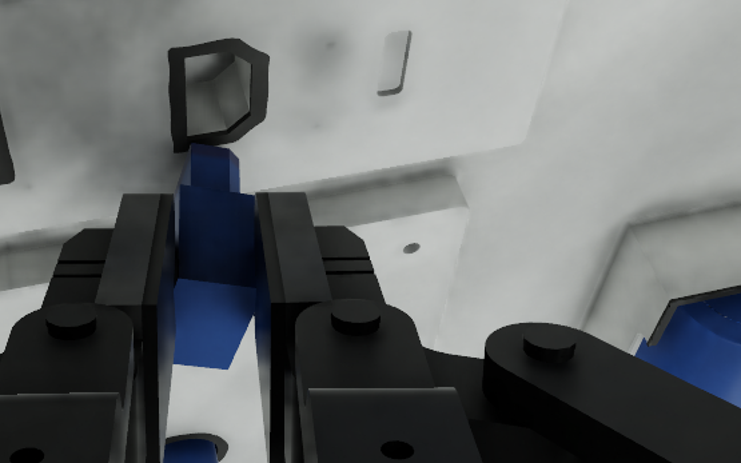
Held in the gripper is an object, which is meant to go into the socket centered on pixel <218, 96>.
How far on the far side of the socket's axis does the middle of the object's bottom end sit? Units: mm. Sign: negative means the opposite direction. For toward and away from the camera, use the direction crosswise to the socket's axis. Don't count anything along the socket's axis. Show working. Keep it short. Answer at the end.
Leading end at (204,181), socket at (218,96)
Gap along the axis ≈ 3.4 mm
Pushed straight in, it lands at (200,164)
Its miss has a component of 60.9 px farther from the camera
Scale that way ≈ 4.13 px/mm
Offset = 60.9 / 4.13 = 14.7 mm
=> 14.7
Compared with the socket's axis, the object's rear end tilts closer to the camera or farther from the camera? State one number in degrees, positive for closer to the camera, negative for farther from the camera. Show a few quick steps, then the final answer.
If it were straight, the object would be seen about 53° from end-on
It's seen about 50° from end-on
Its rear end leans 53 - 50 = 3° closer to the camera, so its leading end points farther from the camera
=> 3
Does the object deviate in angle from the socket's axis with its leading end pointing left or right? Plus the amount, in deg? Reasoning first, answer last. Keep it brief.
Leading end at (204,181)
20 mm back along its center line: (204,287)
If it were straight, that would be at (232,287)
The difference has a component of 26.7 px left
At about 6.94 px/mm, that's 26.7 / 6.94 = 3.8 mm
Its rear end leans asin(3.8 / 20) = 11° that way, so its leading end points right
=> right, 11°
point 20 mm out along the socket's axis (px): (249,201)
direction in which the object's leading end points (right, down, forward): [-0.04, -0.71, 0.70]
